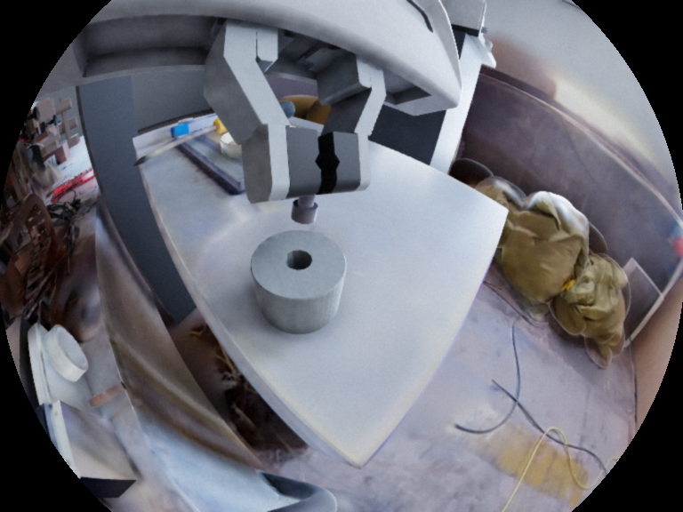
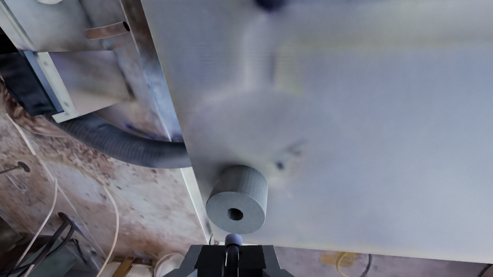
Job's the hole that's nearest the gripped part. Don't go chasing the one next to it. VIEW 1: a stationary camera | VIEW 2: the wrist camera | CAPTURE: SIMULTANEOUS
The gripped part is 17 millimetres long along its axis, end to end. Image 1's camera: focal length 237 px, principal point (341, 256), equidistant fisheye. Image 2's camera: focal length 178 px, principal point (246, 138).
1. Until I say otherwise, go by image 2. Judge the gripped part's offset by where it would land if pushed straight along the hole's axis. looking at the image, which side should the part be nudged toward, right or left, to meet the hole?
left

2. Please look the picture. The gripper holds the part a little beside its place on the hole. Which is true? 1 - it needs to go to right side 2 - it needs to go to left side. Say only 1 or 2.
2

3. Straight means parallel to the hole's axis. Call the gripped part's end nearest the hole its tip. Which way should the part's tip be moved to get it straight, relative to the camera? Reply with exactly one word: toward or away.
toward

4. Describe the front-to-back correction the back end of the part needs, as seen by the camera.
Leaning away from the camera

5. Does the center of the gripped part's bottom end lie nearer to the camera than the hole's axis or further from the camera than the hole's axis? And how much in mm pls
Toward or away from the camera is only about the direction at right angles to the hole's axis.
2.8 mm nearer

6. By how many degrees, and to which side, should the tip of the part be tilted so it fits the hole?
9° to the right

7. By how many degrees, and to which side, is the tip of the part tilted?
9° to the left
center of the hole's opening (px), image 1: (298, 259)
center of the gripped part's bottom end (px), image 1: (303, 217)
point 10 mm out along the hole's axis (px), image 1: (298, 237)
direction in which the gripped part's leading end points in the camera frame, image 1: [-0.24, 0.78, 0.57]
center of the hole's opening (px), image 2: (234, 214)
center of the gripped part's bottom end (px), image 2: (233, 238)
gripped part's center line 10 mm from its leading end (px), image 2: (232, 261)
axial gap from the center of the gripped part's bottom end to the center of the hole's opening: 15.4 mm
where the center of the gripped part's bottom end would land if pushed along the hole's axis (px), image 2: (240, 212)
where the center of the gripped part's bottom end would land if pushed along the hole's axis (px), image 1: (302, 252)

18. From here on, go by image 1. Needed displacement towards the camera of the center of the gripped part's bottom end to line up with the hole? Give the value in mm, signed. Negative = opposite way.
+3.5

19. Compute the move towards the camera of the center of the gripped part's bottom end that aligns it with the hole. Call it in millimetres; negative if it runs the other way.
+3.5
